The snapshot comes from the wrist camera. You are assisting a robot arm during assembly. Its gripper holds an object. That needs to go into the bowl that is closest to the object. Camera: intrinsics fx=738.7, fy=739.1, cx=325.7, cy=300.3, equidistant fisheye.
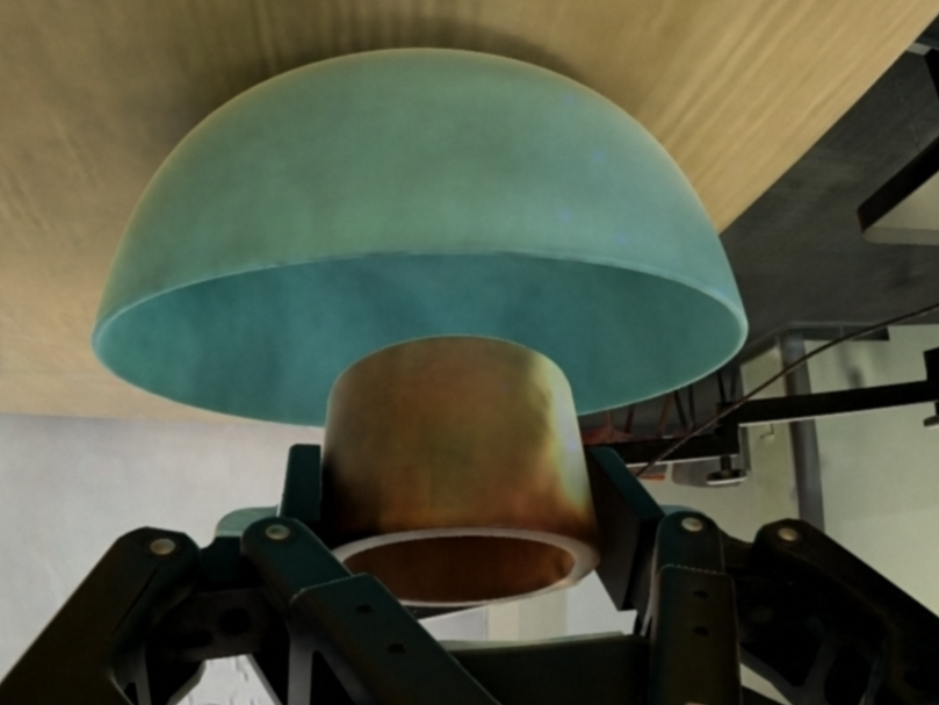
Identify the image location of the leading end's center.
(449, 398)

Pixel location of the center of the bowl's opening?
(421, 376)

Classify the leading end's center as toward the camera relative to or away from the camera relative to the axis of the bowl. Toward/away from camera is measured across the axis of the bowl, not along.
Toward

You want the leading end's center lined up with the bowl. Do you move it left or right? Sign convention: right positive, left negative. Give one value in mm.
-7.0

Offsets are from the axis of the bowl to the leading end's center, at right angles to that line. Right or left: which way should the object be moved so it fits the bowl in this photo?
left

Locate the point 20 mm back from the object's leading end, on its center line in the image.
(451, 473)

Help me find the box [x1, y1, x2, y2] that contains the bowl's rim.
[100, 254, 739, 426]

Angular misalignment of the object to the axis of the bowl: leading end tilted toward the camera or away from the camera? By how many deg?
18.1° away

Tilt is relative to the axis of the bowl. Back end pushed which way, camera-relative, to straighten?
Away from the camera.

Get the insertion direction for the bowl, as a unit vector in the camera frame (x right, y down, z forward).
[0.02, -0.94, 0.33]

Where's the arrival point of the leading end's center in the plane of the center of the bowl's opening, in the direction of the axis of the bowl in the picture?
(448, 361)

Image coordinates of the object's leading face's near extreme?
(449, 330)

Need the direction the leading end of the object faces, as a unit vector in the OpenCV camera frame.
[0.06, -0.80, 0.60]

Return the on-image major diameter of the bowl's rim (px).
640

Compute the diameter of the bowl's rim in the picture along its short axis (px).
171
